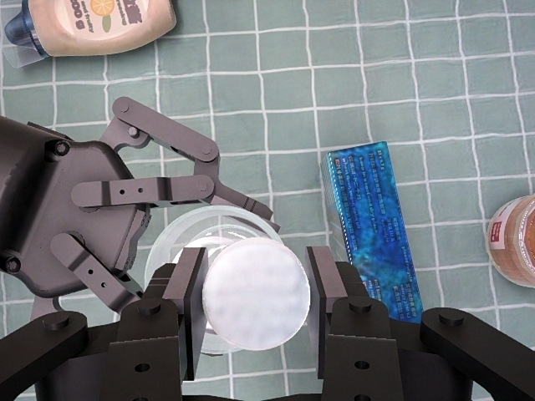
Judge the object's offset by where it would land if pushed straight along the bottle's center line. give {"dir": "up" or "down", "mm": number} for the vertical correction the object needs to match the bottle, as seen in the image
{"dir": "up", "mm": 0.7}
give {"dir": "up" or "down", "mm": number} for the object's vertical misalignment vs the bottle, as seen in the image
{"dir": "down", "mm": 0.7}
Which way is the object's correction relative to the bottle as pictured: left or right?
Left
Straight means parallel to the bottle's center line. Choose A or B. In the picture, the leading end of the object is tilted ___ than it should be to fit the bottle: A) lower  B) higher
B
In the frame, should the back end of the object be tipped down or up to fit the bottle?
up
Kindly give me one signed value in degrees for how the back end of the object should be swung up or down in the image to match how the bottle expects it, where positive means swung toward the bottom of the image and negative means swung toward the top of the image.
-9.7°
